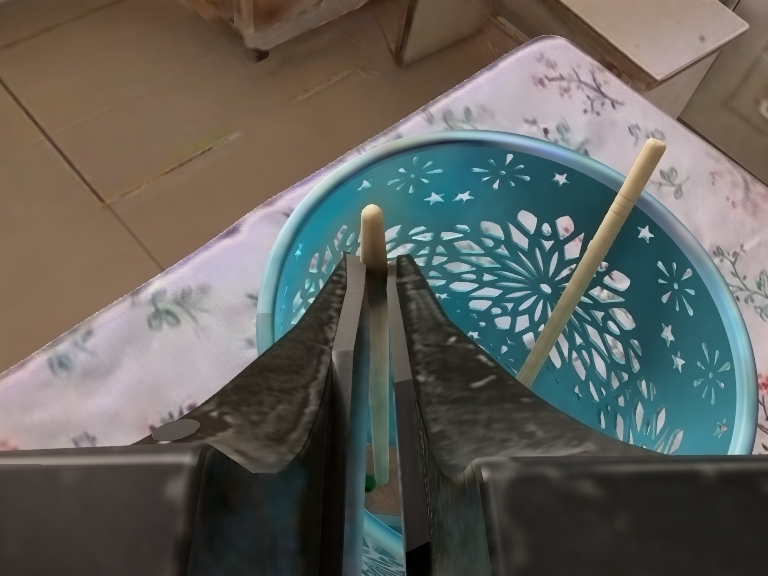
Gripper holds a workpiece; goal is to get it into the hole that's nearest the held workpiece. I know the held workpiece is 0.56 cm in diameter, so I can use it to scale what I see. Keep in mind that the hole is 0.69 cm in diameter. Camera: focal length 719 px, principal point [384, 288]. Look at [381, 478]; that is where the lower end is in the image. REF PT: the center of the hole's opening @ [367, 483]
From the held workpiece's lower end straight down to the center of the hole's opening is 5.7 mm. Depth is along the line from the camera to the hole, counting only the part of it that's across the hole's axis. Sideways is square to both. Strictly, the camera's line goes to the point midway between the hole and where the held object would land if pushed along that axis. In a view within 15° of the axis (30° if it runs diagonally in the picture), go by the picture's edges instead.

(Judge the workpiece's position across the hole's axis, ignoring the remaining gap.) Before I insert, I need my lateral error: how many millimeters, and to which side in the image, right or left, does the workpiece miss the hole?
5 mm, right
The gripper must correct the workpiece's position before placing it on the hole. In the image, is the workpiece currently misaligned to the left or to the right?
To the right
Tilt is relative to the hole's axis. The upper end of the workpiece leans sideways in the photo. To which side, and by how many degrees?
Left, 6.1°
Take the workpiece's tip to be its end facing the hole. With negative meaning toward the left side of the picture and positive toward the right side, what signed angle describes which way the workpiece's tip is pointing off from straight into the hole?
+6.1°
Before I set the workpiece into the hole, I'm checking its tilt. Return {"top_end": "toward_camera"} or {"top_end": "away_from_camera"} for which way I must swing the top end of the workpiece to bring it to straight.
{"top_end": "away_from_camera"}
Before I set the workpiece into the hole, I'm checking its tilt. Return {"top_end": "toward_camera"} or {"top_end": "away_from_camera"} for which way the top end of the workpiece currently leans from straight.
{"top_end": "toward_camera"}
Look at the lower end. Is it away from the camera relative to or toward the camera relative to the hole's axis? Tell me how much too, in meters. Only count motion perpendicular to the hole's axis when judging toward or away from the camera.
Away, 0.003 m
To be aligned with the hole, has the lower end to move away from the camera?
No
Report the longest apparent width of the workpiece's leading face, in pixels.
14 px
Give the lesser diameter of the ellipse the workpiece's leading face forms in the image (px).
14 px
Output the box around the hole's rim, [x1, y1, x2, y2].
[358, 475, 375, 492]
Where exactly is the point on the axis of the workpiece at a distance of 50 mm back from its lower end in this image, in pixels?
[380, 443]
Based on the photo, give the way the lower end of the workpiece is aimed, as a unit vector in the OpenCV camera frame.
[0.01, 0.47, 0.88]
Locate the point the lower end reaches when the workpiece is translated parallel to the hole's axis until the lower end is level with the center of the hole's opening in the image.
[380, 482]
